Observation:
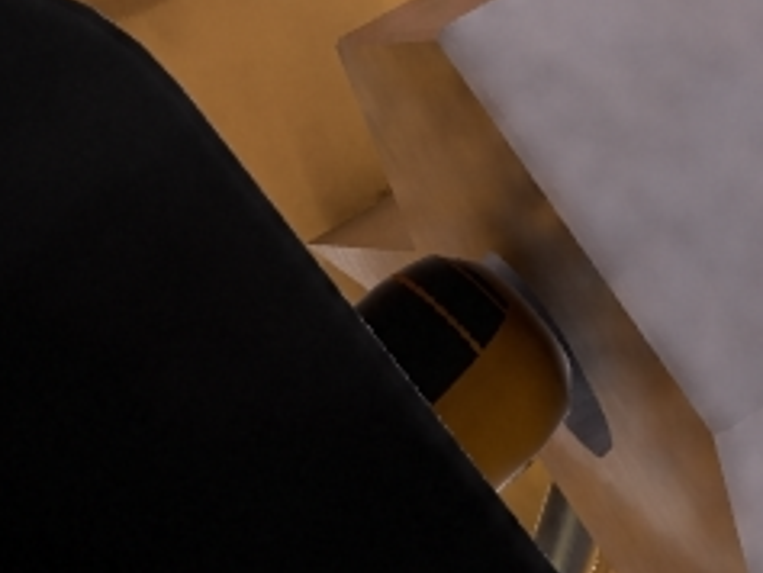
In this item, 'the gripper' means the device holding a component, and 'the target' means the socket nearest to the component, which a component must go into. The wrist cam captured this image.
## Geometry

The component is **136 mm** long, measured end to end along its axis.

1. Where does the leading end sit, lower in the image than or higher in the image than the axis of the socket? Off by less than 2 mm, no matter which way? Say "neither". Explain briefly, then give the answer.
Leading end at [526, 311], socket at [544, 356]
Gap along the axis ≈ 0.6 mm
Pushed straight in, it lands at [533, 307]
Its miss has a component of 47.3 px toward the top of the picture
Scale that way ≈ 14.43 px/mm
Offset = 47.3 / 14.43 = 3.3 mm
Answer: higher
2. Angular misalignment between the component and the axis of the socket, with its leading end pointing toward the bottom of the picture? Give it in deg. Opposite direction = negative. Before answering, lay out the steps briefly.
Leading end at [526, 311]
10 mm back along its center line: [416, 409]
If it were straight, that would be at [400, 388]
The difference has a component of 26.0 px toward the bottom of the picture
At about 15.03 px/mm, that's 26.0 / 15.03 = 1.7 mm
Its rear end leans asin(1.7 / 10) = 10° that way, so its leading end points toward the top of the picture
Answer: -10
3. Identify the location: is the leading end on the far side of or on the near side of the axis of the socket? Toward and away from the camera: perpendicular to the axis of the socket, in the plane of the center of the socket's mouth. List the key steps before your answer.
Leading end at [526, 311], socket at [544, 356]
Gap along the axis ≈ 0.6 mm
Pushed straight in, it lands at [533, 307]
Its miss has a component of 15.0 px to the near side
Scale that way ≈ 3.02 px/mm
Offset = 15.0 / 3.02 = 5.0 mm
Answer: near side
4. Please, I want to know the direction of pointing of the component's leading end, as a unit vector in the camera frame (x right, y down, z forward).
[0.73, -0.64, 0.24]
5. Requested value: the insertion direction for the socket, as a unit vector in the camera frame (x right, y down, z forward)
[0.83, -0.50, 0.24]
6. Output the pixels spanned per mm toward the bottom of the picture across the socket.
14.2
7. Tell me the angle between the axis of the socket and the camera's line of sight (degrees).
78°
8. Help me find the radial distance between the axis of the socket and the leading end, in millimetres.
5.9 mm
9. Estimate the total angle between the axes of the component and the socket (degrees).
10°
